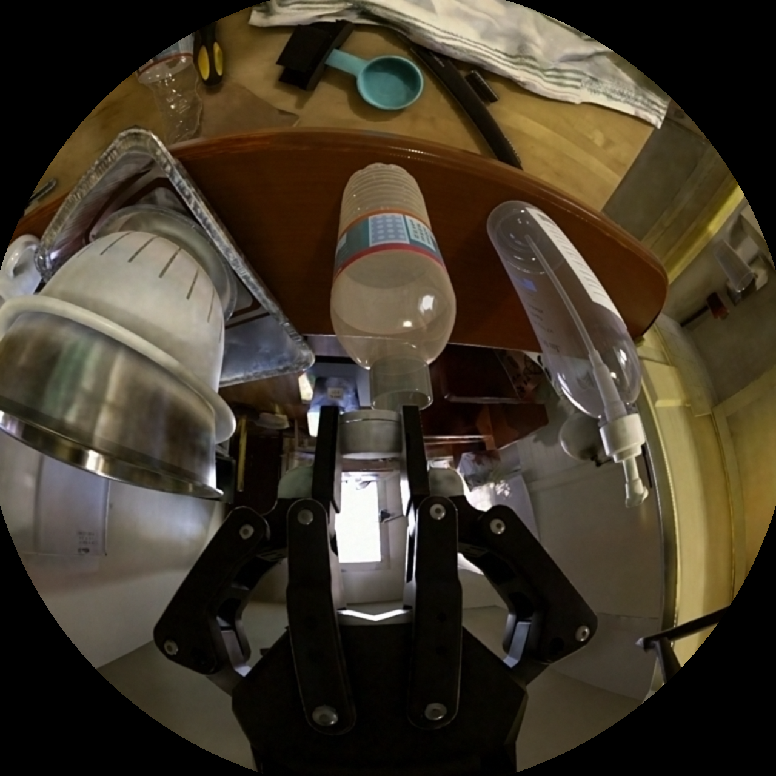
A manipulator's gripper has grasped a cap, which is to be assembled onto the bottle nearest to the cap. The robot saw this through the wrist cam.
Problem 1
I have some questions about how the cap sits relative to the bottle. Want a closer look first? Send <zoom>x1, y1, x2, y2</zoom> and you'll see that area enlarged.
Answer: <zoom>230, 280, 480, 530</zoom>
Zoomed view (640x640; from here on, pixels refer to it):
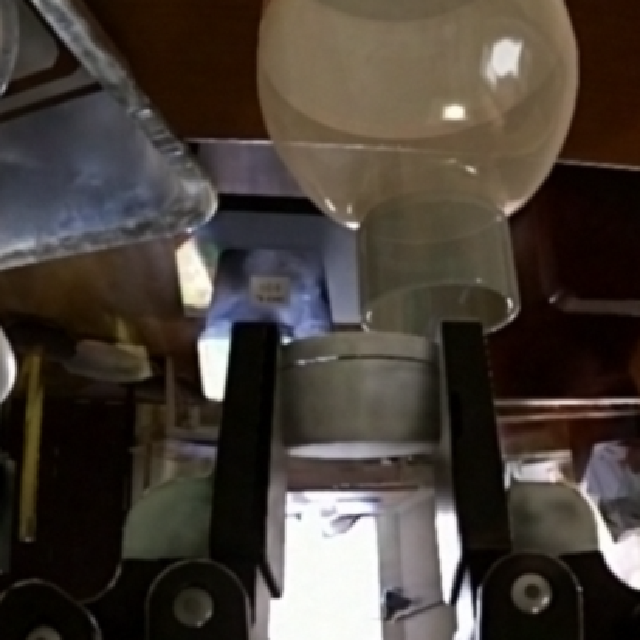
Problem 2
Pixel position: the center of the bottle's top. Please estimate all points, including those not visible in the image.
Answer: (439, 315)
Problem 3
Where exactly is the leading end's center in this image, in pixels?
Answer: (357, 353)
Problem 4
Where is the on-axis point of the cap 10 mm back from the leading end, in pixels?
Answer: (359, 416)
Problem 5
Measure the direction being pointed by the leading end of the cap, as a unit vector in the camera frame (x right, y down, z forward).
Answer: [-0.04, -0.94, 0.34]
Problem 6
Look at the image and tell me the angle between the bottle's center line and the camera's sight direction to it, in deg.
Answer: 67.1
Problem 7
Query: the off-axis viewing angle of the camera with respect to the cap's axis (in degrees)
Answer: 76.0
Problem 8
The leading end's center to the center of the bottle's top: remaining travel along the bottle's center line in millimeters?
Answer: 5.9 mm
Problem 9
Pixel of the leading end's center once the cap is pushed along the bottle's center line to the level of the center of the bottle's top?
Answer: (356, 318)
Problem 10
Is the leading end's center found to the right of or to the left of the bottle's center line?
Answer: left
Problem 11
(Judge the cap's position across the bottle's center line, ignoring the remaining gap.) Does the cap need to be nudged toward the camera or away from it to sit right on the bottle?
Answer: Away from it
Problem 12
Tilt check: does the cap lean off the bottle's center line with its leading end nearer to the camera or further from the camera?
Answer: nearer
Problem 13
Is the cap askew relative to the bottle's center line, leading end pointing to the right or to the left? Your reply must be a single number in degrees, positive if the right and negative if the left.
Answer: 1.1
